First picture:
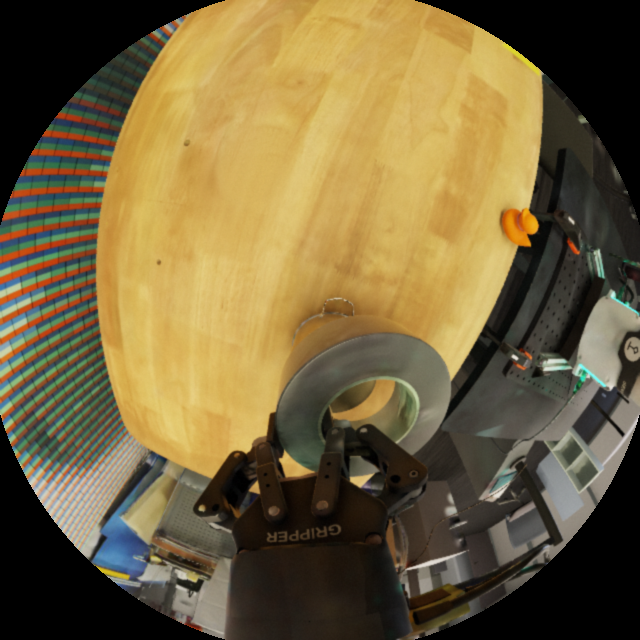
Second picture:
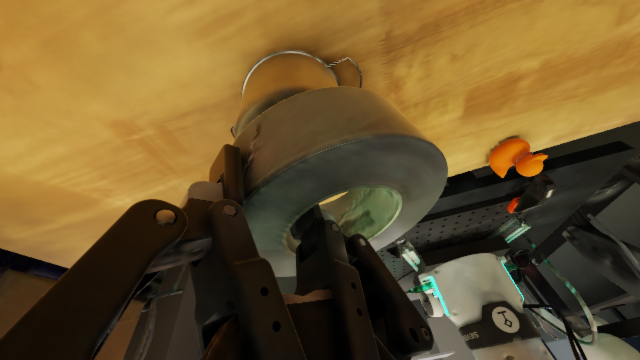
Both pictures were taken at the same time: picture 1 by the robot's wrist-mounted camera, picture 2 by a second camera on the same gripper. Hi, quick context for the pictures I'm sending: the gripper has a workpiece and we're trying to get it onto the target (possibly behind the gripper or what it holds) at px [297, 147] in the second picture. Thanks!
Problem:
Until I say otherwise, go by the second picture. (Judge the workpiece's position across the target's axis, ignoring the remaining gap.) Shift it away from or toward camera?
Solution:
Toward
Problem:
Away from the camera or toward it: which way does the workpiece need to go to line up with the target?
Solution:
toward
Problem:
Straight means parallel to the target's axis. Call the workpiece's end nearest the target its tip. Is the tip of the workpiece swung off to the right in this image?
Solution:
No.
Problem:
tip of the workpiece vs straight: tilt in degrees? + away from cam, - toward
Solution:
-3°
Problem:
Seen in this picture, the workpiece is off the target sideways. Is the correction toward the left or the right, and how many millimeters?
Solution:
Toward the left, 15.6 mm
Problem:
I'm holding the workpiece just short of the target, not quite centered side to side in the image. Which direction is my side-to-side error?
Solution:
Rightward.
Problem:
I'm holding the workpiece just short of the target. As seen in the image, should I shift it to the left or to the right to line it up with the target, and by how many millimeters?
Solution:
To the left, 15.6 mm
